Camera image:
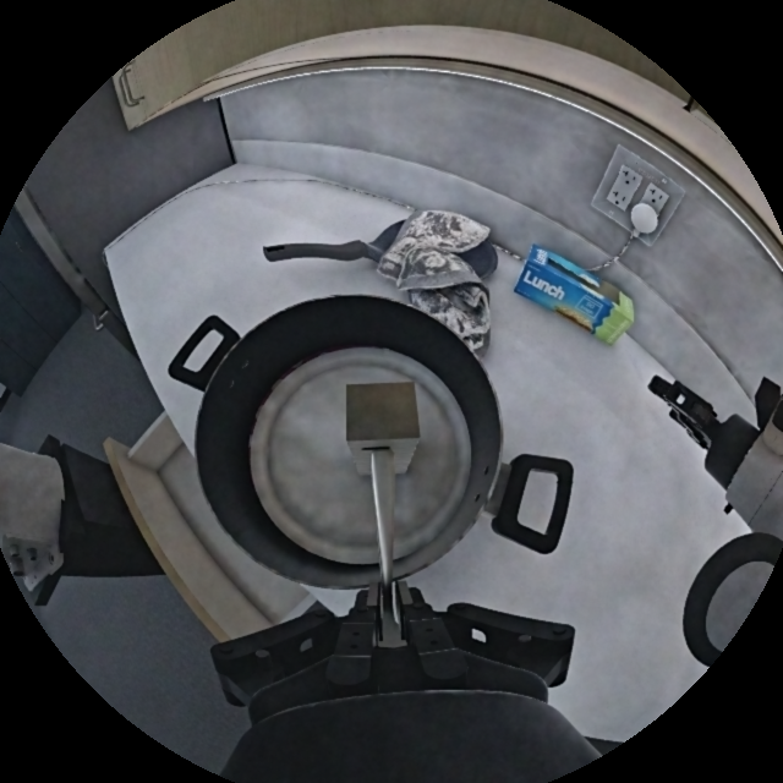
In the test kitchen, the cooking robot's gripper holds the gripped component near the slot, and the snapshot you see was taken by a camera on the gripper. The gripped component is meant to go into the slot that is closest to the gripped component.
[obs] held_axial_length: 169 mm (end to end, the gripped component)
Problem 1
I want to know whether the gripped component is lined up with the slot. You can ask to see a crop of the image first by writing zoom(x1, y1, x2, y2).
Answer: zoom(330, 410, 460, 540)
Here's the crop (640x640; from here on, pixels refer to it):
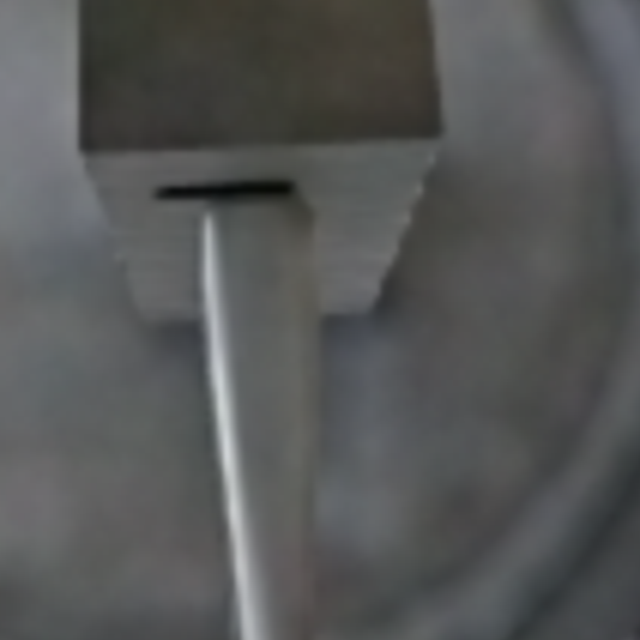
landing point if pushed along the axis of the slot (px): [255, 179]
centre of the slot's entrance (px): [225, 190]
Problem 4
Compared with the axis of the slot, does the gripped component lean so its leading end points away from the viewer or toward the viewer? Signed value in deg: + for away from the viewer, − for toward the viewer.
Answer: -8
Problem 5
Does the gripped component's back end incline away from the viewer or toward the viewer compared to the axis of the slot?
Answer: away
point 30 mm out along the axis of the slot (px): [237, 427]
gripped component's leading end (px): [256, 195]
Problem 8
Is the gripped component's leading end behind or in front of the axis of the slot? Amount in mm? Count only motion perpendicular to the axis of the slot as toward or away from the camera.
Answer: Hard to tell from this view: somewhere between 14.0 mm in front and 2.0 mm in front. A closer look or another angle would help.
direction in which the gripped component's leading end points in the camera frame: [-0.04, -0.94, 0.33]
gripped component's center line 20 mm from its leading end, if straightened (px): [265, 356]
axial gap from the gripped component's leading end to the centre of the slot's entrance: 2.0 mm
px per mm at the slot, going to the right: 8.0
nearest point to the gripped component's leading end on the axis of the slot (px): [226, 205]
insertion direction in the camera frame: [-0.06, -0.89, 0.45]
